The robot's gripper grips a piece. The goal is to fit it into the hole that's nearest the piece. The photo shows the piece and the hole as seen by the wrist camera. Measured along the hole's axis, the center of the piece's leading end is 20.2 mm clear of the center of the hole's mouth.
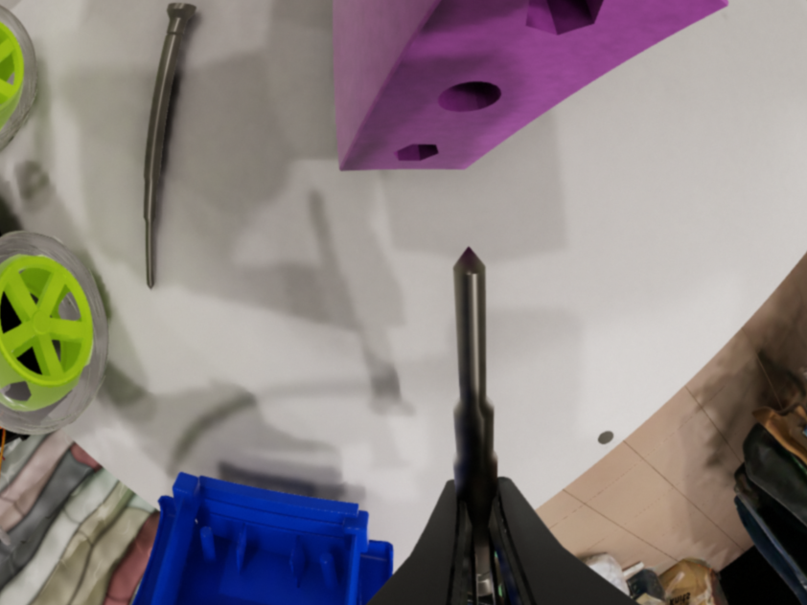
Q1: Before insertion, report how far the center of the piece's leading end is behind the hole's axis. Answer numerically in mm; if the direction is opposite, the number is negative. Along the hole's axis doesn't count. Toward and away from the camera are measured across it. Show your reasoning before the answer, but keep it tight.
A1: Leading end at x=468, y=245, hole at x=469, y=97
Gap along the axis ≈ 20.2 mm
Pushed straight in, it lands at x=448, y=110
Its miss has a component of 9.9 px away from the viewer
Scale that way ≈ 3.19 px/mm
Offset = 9.9 / 3.19 = 3.1 mm
=> 3.1
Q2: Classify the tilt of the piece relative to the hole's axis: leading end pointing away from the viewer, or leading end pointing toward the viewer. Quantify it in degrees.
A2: Toward, 30°
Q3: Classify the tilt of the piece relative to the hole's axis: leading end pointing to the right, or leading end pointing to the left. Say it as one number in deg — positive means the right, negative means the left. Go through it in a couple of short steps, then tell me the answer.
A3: Leading end at x=468, y=245
50 mm back along its center line: x=475, y=476
If it were straight, that would be at x=516, y=569
The difference has a component of 34.7 px to the left
At about 5.47 px/mm, that's 34.7 / 5.47 = 6.3 mm
Its back end leans asin(6.3 / 50) = 7° that way, so its leading end points to the right
=> 7
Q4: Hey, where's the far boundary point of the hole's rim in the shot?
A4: x=470, y=111
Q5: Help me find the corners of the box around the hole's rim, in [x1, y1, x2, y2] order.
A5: [437, 81, 500, 111]
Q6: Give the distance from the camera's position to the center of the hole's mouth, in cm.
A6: 5.8 cm
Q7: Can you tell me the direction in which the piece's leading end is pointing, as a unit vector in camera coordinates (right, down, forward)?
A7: [-0.01, -0.84, -0.55]
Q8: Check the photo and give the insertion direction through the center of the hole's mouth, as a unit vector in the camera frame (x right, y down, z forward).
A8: [-0.15, -0.99, -0.06]
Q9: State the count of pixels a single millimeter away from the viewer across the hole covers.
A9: 3.3
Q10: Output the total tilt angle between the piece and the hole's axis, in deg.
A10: 30°
